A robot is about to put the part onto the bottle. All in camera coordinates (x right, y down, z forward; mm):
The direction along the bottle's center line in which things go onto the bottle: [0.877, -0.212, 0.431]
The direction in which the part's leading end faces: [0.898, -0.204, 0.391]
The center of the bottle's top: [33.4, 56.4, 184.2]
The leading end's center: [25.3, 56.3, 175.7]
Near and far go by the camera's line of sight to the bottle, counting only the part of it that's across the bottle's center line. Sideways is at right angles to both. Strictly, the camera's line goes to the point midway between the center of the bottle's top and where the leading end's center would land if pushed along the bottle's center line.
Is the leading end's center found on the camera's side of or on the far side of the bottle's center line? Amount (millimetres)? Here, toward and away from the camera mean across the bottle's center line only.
5 mm to the camera's side
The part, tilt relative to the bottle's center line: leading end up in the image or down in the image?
down
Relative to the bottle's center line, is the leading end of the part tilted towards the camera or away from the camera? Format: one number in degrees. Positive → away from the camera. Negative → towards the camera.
-2
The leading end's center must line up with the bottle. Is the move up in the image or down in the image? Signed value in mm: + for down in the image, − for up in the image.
0
